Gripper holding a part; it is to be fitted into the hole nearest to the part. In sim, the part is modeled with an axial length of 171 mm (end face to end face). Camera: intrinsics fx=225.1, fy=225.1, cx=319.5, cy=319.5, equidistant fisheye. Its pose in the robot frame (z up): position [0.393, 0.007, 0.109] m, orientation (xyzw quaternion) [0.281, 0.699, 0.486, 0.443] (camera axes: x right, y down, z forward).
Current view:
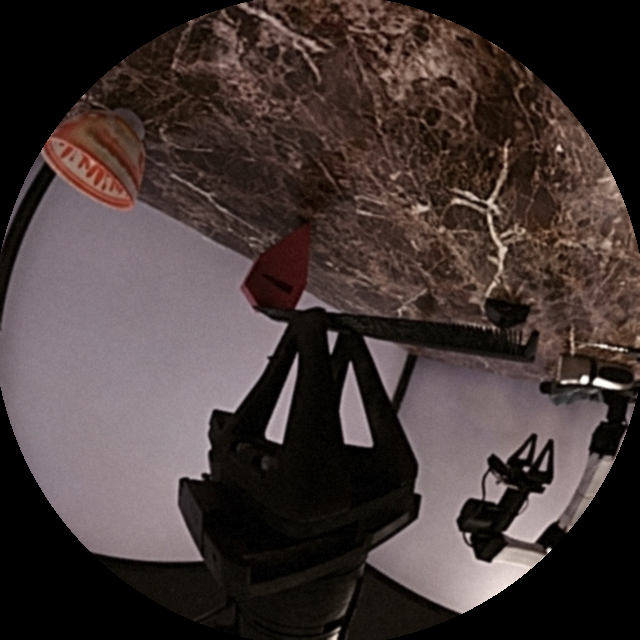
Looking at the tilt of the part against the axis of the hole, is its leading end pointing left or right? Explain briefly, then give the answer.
Leading end at (264, 313)
50 mm back along its center line: (295, 316)
If it were straight, that would be at (283, 313)
The difference has a component of 13.0 px right
At about 1.57 px/mm, that's 13.0 / 1.57 = 8.3 mm
Its rear end leans asin(8.3 / 50) = 10° that way, so its leading end points left
Final answer: Left
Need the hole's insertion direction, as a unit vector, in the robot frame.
[1.00, 0.00, 0.00]
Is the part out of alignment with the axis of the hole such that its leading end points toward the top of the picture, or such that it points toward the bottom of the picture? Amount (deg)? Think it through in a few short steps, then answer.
Leading end at (264, 313)
50 mm back along its center line: (295, 316)
If it were straight, that would be at (283, 313)
The difference has a component of 2.9 px toward the bottom of the picture
At about 1.67 px/mm, that's 2.9 / 1.67 = 1.7 mm
Its rear end leans asin(1.7 / 50) = 2° that way, so its leading end points toward the top of the picture
Final answer: Up, 2°
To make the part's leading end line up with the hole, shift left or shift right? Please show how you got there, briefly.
Leading end at (264, 313), hole at (277, 282)
Gap along the axis ≈ 2.6 mm
Pushed straight in, it lands at (263, 313)
Its miss has a component of 13.4 px left
Scale that way ≈ 1.17 px/mm
Offset = 13.4 / 1.17 = 11.5 mm
Final answer: Right
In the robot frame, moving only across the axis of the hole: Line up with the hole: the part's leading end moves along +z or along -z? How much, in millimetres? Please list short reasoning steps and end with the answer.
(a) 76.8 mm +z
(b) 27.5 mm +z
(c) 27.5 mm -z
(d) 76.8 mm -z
Move right ≈ 11.4 mm, along [0.00, 0.92, -0.39]
Move toward the bottom of the picture ≈ -25.1 mm, along [0.00, 0.39, 0.92]
z: 11.4 × -0.39 + -25.1 × 0.92 = -27.5 mm
Final answer: c
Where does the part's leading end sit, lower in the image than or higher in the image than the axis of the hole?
Lower
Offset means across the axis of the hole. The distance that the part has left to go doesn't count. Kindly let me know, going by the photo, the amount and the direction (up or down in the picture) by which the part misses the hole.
Down, 25.1 mm
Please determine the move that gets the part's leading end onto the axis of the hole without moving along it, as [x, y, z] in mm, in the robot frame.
[0.0, 0.8, -27.6]
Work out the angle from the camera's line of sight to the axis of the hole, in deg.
17°
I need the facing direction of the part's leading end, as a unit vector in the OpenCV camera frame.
[-0.59, -0.07, 0.80]
